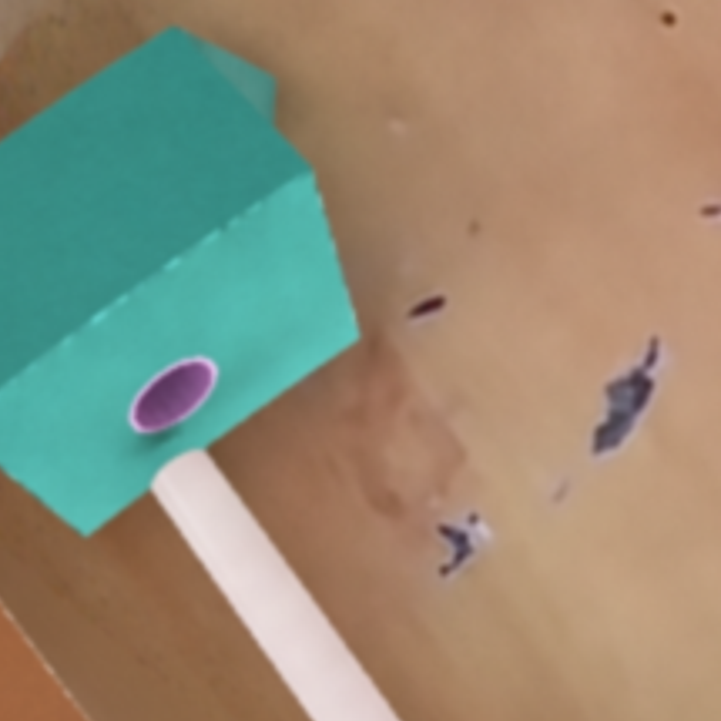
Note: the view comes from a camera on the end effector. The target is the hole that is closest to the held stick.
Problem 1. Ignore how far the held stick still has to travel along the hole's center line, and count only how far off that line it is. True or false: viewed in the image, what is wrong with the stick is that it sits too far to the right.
False
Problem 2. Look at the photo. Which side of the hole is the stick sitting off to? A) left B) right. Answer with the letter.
A
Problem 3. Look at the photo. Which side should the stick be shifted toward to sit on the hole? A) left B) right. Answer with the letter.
B
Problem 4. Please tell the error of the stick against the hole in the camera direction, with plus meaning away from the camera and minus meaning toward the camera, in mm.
+7.3 mm
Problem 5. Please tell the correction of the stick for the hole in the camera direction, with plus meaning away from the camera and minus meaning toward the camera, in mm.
-7.3 mm
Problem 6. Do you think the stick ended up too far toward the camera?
No
